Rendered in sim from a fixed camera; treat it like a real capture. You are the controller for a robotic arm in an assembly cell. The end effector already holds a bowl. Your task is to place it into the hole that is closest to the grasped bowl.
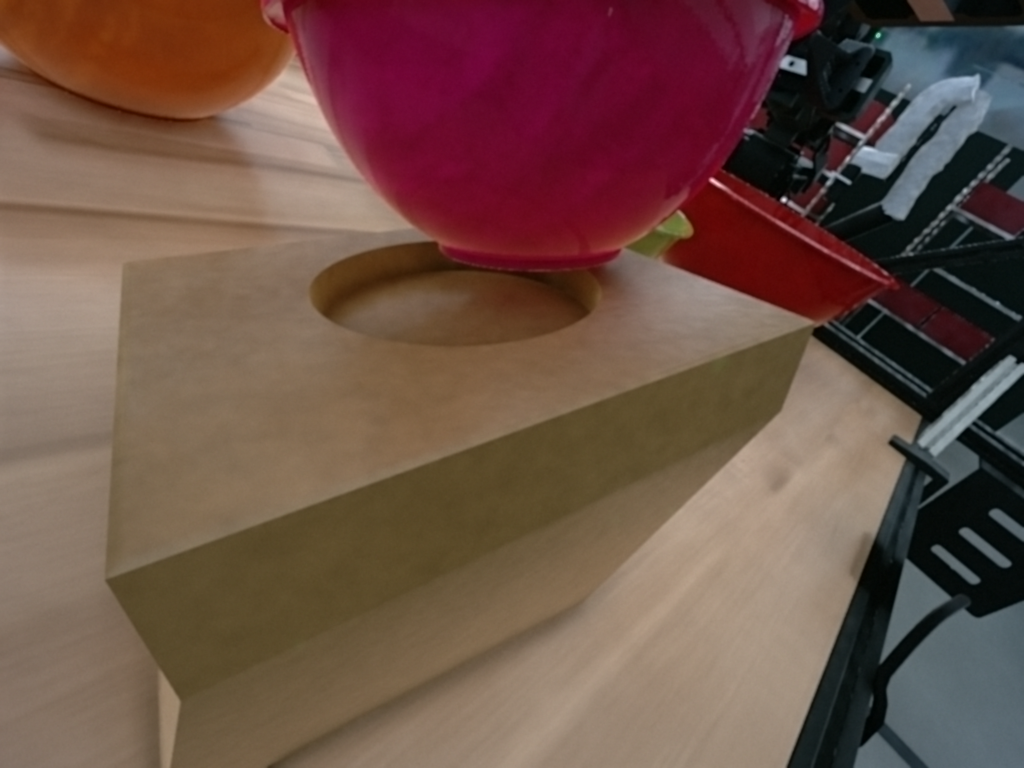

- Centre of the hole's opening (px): (459, 280)
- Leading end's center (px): (530, 247)
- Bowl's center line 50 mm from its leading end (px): (537, 29)
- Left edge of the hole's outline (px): (315, 276)
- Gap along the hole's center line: 4.0 mm
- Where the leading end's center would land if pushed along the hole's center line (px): (529, 261)

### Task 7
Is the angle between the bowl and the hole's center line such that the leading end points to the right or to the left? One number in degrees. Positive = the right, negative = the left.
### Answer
1

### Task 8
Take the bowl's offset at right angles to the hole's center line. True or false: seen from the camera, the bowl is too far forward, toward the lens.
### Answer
False

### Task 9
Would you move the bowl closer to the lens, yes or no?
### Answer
Yes

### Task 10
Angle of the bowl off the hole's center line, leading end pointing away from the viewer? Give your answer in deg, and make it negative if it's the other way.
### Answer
-4
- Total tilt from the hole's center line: 5°
